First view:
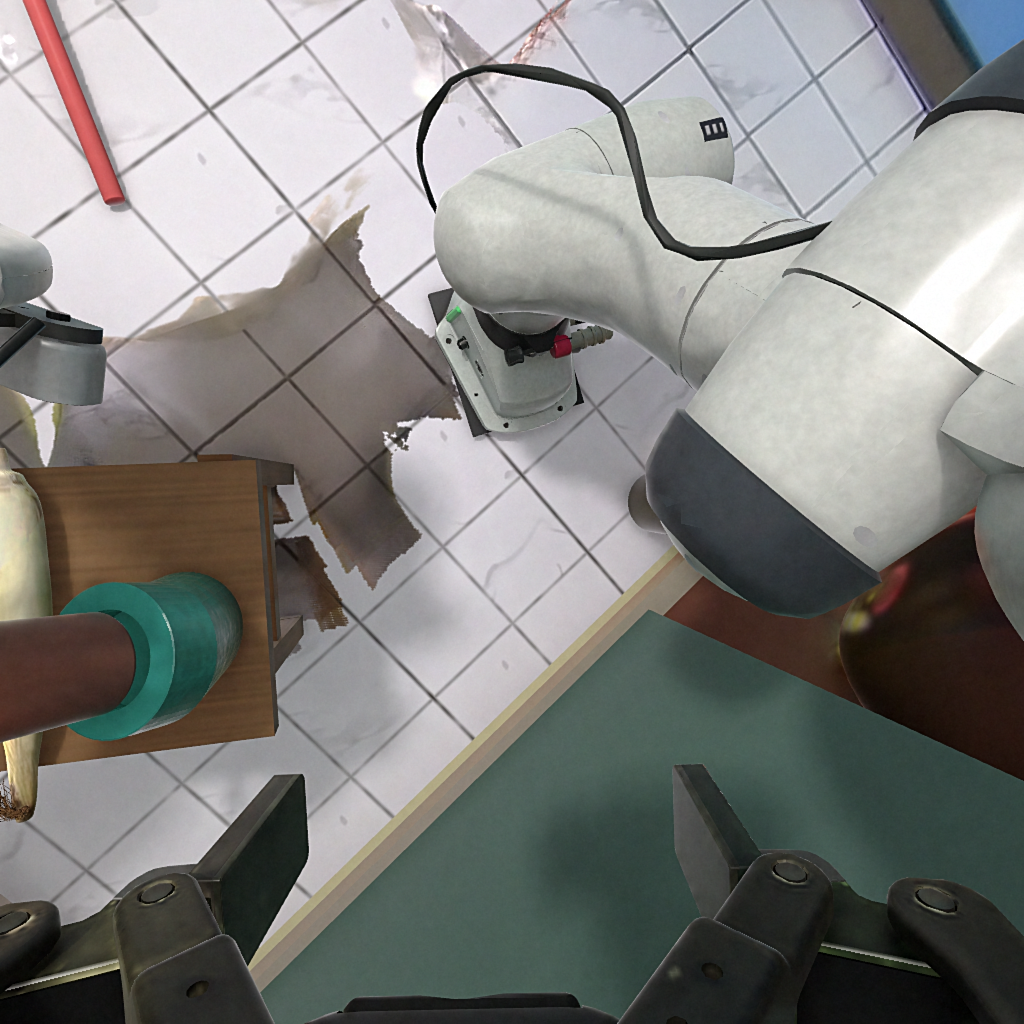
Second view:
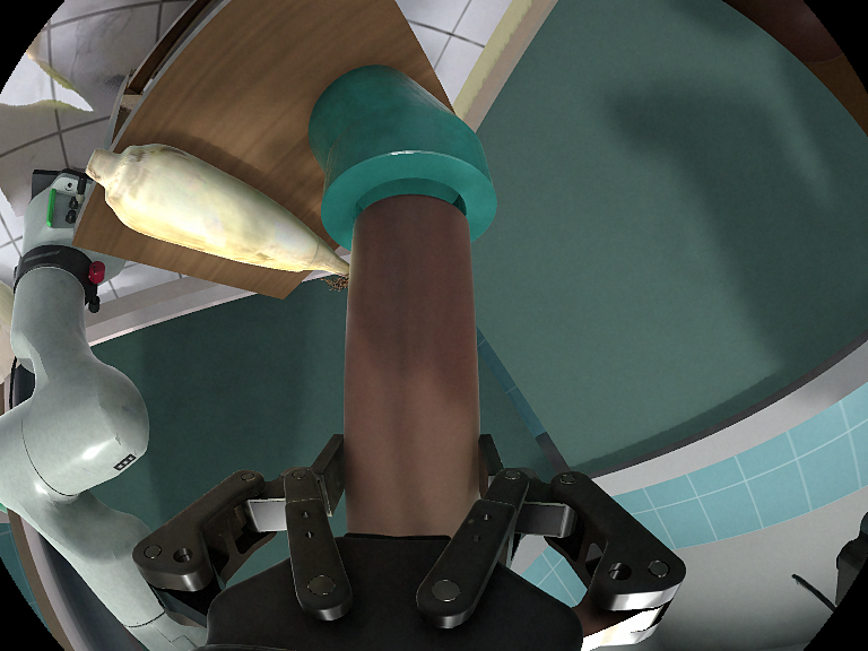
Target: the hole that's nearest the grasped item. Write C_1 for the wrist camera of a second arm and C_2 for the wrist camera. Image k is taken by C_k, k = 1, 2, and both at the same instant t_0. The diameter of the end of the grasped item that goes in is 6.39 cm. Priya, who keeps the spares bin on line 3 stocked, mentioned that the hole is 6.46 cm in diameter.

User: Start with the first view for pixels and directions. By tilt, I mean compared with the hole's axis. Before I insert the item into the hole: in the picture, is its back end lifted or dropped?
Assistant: Dropped
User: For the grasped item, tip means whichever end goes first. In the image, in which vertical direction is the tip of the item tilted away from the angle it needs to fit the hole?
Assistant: Up
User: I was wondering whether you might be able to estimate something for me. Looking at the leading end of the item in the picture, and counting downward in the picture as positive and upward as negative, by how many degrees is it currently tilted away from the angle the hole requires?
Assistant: -2°
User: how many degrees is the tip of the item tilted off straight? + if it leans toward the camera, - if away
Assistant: +6°
